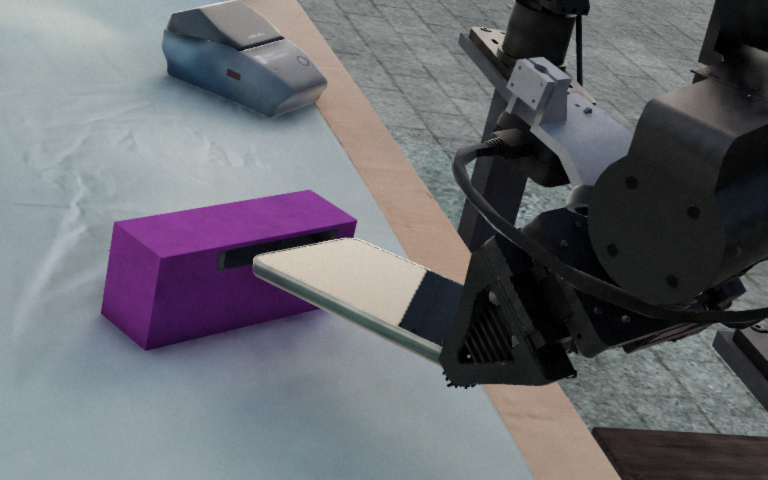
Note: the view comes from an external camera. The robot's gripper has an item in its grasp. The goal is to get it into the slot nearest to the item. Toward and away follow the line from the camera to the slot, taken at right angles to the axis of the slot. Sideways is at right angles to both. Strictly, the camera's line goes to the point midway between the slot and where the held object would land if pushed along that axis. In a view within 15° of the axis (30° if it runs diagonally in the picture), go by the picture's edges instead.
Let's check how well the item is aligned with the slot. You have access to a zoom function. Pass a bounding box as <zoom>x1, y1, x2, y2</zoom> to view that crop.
<zoom>160, 120, 500, 460</zoom>
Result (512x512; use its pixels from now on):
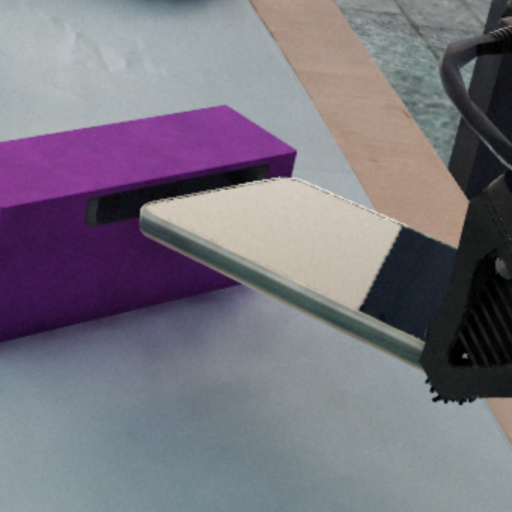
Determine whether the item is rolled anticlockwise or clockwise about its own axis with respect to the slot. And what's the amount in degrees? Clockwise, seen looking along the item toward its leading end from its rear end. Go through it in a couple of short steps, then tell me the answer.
Across its leading end, its midline runs from (210, 213) to (212, 188)
Matched to the slot, that would run from (210, 213) to (212, 188)
So it's rolled about 0°
Answer: 0°
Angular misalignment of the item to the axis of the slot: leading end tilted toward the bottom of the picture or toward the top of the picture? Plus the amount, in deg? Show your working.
Leading end at (211, 200)
50 mm back along its center line: (302, 242)
If it were straight, that would be at (299, 261)
The difference has a component of 17.1 px toward the top of the picture
At about 2.78 px/mm, that's 17.1 / 2.78 = 6.2 mm
Its rear end leans asin(6.2 / 50) = 7° that way, so its leading end points toward the bottom of the picture
Answer: down, 7°
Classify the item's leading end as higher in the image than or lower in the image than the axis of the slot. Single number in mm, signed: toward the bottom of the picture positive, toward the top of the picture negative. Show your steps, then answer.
Leading end at (211, 200), slot at (179, 194)
Gap along the axis ≈ 15.3 mm
Pushed straight in, it lands at (186, 183)
Its miss has a component of 13.3 px toward the top of the picture
Scale that way ≈ 2.64 px/mm
Offset = 13.3 / 2.64 = 5.0 mm
Answer: -5.0
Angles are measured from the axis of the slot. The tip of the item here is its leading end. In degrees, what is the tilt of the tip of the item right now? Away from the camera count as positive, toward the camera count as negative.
+5°
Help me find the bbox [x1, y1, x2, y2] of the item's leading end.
[137, 175, 282, 228]
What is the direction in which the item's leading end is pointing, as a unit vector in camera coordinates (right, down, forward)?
[-0.69, -0.29, 0.66]
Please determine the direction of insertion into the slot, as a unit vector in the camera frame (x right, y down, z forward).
[-0.67, -0.43, 0.60]
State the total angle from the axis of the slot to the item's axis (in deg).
9°
